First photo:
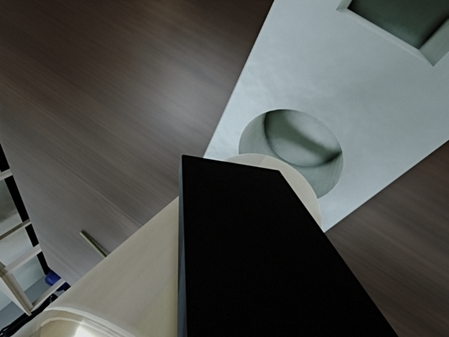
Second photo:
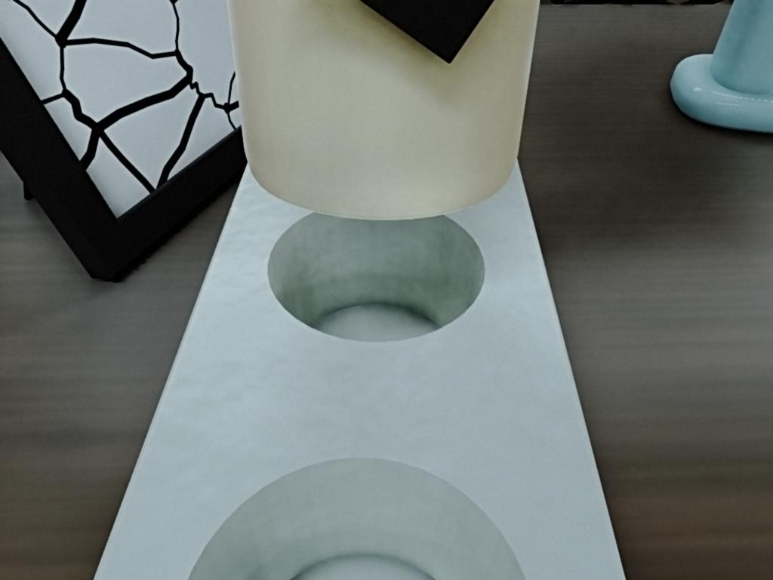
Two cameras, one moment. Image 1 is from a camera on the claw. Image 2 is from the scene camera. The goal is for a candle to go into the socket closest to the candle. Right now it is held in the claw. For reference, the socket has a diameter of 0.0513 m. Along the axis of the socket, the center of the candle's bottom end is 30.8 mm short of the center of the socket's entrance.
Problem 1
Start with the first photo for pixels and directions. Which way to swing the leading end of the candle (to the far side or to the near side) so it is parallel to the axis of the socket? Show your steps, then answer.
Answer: Leading end at (257, 208)
10 mm back along its center line: (250, 221)
If it were straight, that would be at (248, 223)
The difference has a component of 3.0 px to the near side
At about 1.7 px/mm, that's 3.0 / 1.7 = 1.8 mm
Its back end leans asin(1.8 / 10) = 10° that way, so its leading end points to the far side
So: Near side
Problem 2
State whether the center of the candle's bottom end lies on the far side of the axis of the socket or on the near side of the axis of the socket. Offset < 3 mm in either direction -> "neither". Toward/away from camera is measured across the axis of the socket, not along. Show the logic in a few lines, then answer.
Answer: The first photo: leading end at (257, 208), socket at (285, 160)
The second photo: leading end at (381, 165), socket at (376, 261)
Let g be the gap along the axis, d the offset away from the first photo's camera, and s the offset to the right in the first photo
s ≈ 0.2 mm
In the first photo it looks 23.1 mm out along the axis: 0.54 g + 0.84 d = 23.1
In the second photo it looks 18.5 mm out along the axis: 0.76 g - 0.65 d + 0.05 s = 18.5
Solving: g = 30.9 mm, d = 7.7 mm
So: Far side
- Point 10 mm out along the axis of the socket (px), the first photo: (279, 170)
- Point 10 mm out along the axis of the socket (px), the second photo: (376, 227)
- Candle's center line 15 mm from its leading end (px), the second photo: (382, 85)
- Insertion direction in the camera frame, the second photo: [-0.01, 0.73, 0.68]
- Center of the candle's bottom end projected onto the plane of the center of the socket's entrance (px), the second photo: (380, 283)
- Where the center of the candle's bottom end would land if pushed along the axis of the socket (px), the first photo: (279, 171)
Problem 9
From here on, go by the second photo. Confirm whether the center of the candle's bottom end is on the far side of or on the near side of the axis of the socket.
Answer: Near side
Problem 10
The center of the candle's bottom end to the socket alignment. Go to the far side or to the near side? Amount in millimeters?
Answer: 7.7 mm to the far side
